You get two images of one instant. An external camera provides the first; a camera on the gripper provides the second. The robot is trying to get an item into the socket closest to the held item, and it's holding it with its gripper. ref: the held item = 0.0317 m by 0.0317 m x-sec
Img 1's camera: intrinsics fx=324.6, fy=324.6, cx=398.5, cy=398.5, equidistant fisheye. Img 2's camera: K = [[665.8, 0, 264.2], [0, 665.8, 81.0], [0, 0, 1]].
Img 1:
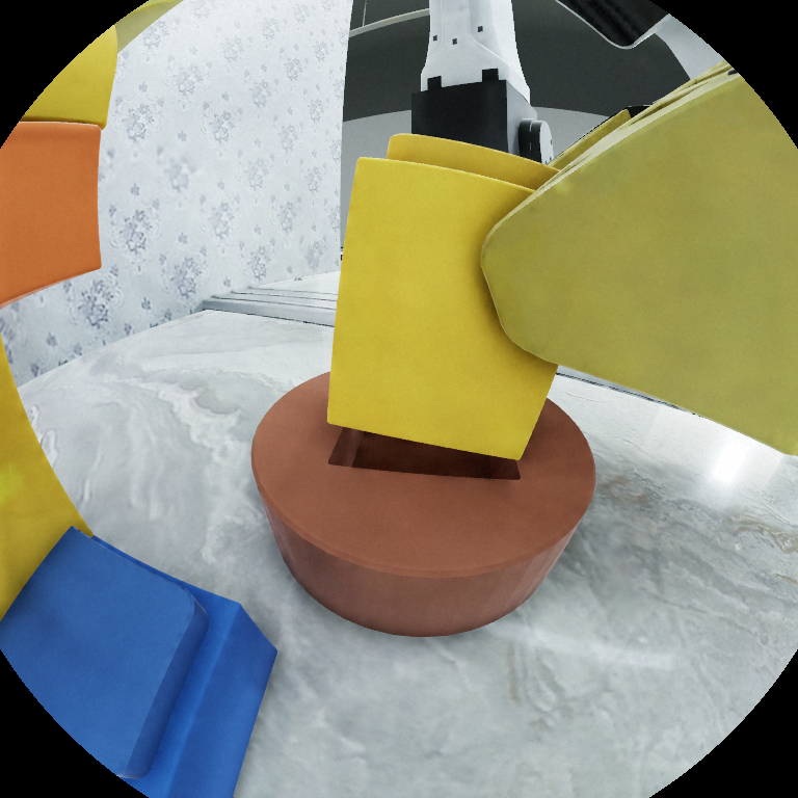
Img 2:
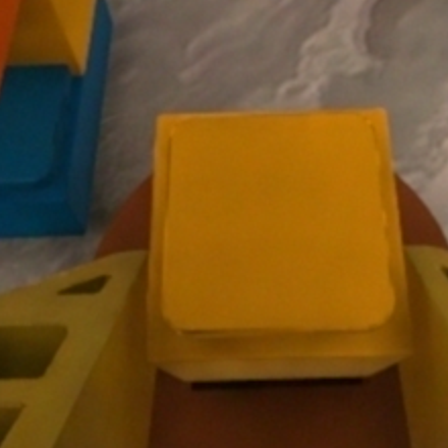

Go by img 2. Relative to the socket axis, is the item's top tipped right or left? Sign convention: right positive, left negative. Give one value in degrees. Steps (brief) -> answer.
Bottom at (274, 281)
30 mm back along its center line: (274, 240)
If it were straight, that would be at (273, 213)
The difference has a component of 1.2 px right
At about 7.16 px/mm, that's 1.2 / 7.16 = 0.2 mm
Its top leans asin(0.2 / 30) = 0° that way
=> 0
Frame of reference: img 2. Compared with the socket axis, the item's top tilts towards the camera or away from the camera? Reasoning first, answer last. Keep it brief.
Bottom at (274, 281)
30 mm back along its center line: (274, 240)
If it were straight, that would be at (273, 213)
The difference has a component of 26.5 px towards the camera
At about 6.78 px/mm, that's 26.5 / 6.78 = 3.9 mm
Its top leans asin(3.9 / 30) = 7° that way, so its bottom points away from the camera
=> towards
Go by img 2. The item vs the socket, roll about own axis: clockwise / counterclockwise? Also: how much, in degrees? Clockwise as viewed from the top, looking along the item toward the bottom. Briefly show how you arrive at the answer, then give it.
Across its bottom, its midline runs from (185, 283) to (363, 278)
Matched to the socket, that would run from (185, 284) to (363, 278)
So it's rolled about 0°
=> 0°
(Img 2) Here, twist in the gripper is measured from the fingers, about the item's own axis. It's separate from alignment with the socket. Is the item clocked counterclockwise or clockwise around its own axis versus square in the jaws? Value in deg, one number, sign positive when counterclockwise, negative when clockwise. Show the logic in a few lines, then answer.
Across its bottom, its midline runs from (185, 283) to (363, 278)
Square in the fingers, that would run from (185, 282) to (363, 279)
So it's rolled about 1° counterclockwise
=> 1
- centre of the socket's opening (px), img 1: (427, 421)
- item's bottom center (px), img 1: (428, 396)
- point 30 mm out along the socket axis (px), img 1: (439, 269)
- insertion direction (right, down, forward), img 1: [-0.03, 0.88, 0.47]
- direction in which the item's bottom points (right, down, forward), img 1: [-0.16, 0.86, 0.48]
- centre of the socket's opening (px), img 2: (273, 291)
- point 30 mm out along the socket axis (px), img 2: (272, 229)
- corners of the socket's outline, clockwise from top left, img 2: (188, 212), (352, 206), (372, 384), (181, 390)
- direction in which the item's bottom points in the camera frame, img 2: [0.01, 0.46, 0.89]
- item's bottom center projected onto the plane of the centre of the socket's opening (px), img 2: (274, 290)
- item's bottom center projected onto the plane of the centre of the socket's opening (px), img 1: (426, 420)
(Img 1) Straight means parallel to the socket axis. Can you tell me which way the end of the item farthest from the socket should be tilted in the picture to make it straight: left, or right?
Left
